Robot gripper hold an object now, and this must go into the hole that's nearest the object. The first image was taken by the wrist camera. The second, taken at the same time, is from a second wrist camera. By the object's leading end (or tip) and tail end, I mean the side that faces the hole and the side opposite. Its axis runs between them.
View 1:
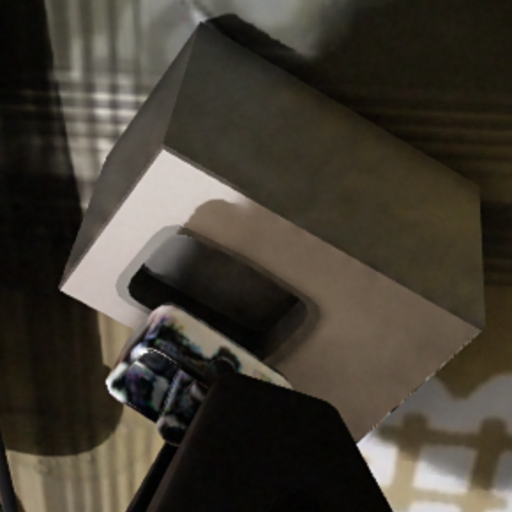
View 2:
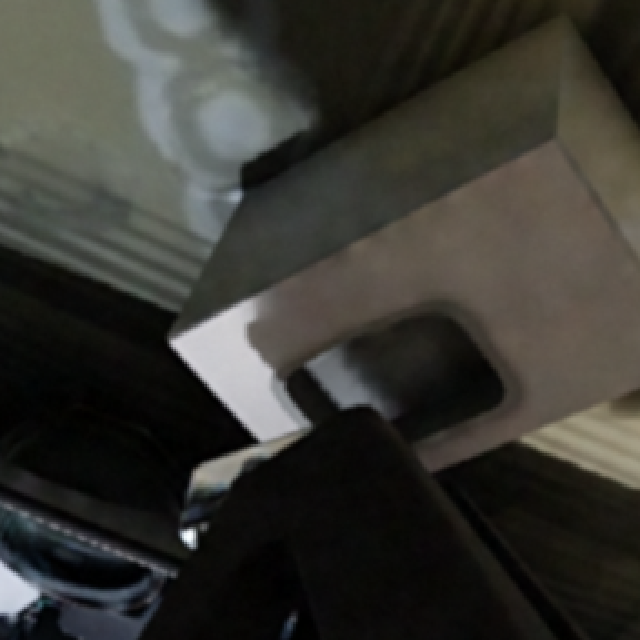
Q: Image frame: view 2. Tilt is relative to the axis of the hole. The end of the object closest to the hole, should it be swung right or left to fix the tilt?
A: It should be swung left.
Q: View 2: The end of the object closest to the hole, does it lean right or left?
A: It leans right.
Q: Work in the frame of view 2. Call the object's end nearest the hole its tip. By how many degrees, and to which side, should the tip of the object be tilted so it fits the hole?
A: 2.3° to the left
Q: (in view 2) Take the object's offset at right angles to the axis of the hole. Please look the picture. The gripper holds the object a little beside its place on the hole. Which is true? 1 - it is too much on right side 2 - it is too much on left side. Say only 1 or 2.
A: 2
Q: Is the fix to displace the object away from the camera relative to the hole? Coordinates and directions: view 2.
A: Yes
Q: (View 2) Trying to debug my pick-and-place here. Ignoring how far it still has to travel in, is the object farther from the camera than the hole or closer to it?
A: Closer
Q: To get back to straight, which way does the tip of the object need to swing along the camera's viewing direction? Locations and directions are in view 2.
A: Away from the camera
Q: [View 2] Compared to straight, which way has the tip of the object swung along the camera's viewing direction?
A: Toward the camera
